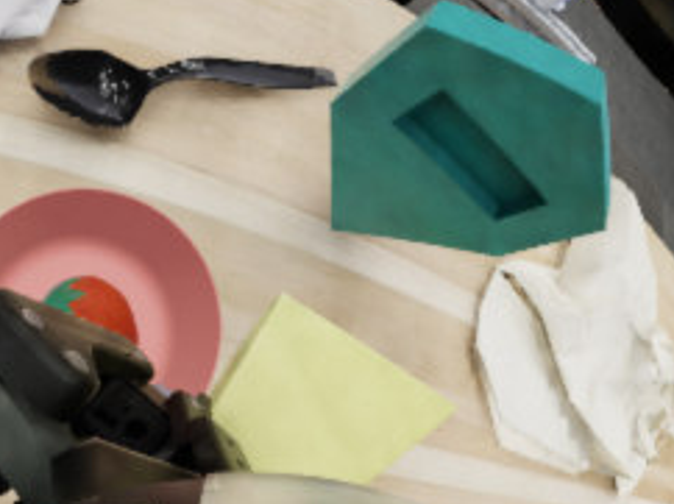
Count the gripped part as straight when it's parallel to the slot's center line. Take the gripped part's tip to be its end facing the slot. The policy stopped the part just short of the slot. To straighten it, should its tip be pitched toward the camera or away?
Its tip should be pitched toward the camera.
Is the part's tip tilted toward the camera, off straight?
No.
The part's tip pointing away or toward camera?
away
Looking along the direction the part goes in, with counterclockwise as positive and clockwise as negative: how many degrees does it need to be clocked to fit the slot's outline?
-10.7°
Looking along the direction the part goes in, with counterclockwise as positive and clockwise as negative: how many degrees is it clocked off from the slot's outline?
10.7°
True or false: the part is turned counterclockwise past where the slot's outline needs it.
True
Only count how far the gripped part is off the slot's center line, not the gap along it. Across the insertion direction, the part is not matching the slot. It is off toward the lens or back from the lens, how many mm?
Toward the lens, 4.8 mm.
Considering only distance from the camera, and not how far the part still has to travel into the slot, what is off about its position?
It is too close to the camera
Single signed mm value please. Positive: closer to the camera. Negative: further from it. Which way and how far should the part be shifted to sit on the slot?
-4.8
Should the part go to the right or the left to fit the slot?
It should go to the right.
